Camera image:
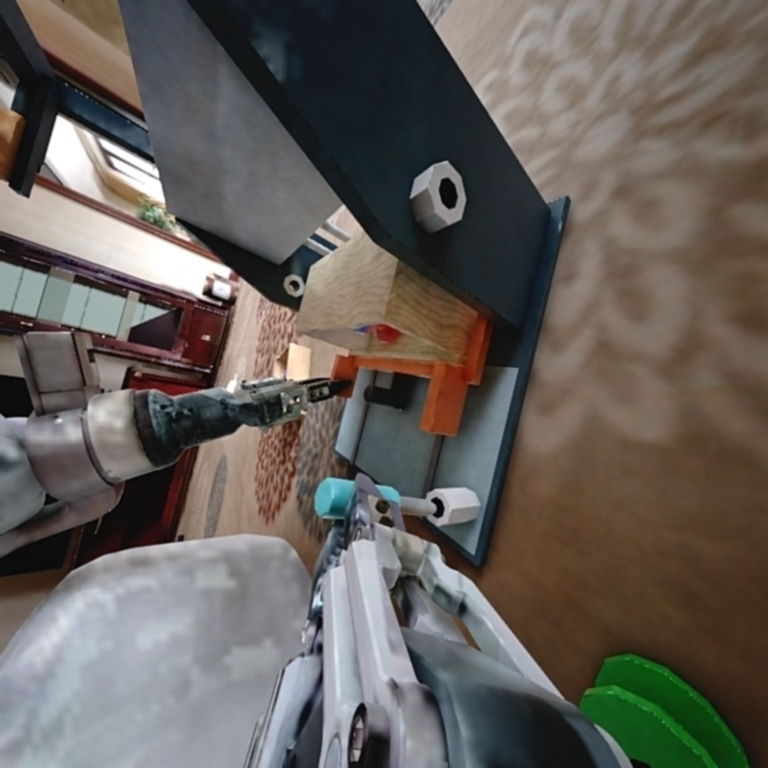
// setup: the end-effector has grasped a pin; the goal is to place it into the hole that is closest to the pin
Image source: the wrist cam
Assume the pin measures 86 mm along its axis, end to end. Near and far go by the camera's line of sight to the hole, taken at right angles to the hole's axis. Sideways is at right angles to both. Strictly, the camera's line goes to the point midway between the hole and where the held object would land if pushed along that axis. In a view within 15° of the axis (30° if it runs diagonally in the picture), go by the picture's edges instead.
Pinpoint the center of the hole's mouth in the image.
(436, 507)
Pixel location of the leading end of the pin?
(433, 508)
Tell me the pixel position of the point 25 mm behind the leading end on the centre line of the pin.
(408, 505)
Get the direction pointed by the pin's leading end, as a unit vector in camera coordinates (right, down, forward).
[0.75, 0.34, 0.57]
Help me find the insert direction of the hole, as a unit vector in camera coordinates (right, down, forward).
[0.78, 0.21, 0.60]
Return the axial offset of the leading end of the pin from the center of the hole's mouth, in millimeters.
5.2
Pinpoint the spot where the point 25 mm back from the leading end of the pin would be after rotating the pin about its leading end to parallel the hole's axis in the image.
(407, 511)
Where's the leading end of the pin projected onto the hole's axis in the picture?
(431, 508)
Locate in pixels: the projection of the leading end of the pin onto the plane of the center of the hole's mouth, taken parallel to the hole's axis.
(438, 507)
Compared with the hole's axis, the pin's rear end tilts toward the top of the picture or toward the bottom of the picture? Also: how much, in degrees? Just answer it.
7.3° up
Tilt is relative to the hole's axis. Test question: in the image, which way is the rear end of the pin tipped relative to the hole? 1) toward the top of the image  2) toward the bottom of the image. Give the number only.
1
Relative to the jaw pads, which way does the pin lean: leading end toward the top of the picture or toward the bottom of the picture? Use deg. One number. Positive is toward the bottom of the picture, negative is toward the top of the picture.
1.6
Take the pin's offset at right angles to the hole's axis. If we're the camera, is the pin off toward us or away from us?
toward us
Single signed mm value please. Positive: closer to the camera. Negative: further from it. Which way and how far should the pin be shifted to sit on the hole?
-1.7
